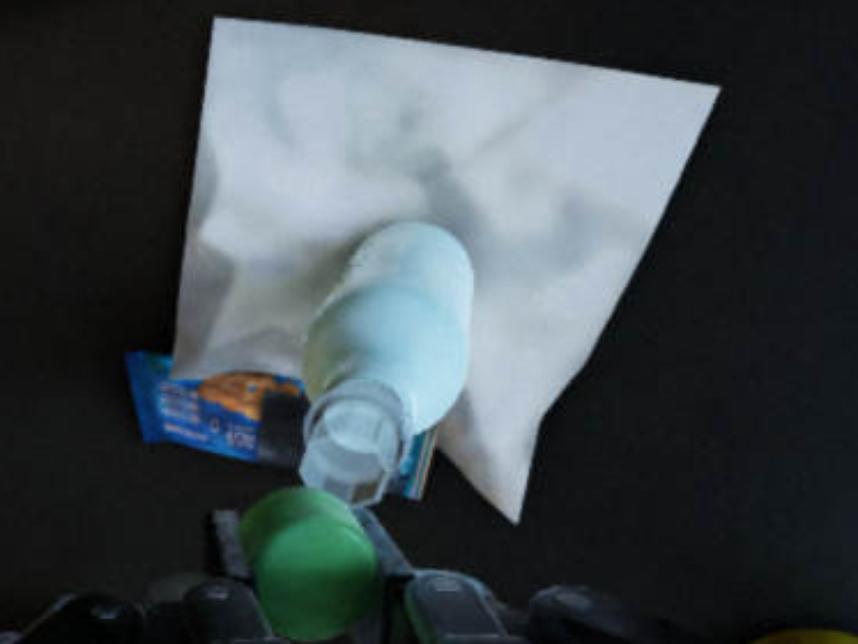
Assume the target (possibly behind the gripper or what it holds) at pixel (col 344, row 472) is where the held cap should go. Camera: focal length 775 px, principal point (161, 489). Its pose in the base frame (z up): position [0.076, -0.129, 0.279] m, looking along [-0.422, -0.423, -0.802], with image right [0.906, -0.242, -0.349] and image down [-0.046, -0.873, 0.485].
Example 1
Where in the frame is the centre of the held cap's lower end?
(296, 546)

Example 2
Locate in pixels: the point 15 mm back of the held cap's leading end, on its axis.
(311, 577)

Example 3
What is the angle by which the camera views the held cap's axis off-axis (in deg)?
25°

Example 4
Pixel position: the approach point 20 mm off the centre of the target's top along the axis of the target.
(328, 517)

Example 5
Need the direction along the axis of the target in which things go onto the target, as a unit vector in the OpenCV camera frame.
[0.35, -0.49, 0.80]

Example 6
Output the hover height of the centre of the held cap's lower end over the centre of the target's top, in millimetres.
25.3 mm

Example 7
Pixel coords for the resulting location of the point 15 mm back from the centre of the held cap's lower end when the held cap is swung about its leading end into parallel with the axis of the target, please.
(279, 589)

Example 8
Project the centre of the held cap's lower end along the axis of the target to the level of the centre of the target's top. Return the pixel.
(319, 486)

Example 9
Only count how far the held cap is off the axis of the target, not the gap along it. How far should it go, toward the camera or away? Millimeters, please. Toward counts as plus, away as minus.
+5.7 mm

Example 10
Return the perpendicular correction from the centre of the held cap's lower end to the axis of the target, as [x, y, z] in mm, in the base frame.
[6.2, 3.4, 0.0]

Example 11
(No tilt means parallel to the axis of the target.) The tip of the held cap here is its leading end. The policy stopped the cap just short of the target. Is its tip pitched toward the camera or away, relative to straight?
Its tip is pitched away from the camera.

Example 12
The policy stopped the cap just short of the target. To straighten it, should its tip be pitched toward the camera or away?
Its tip should be pitched toward the camera.

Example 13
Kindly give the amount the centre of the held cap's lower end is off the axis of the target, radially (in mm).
7.1 mm
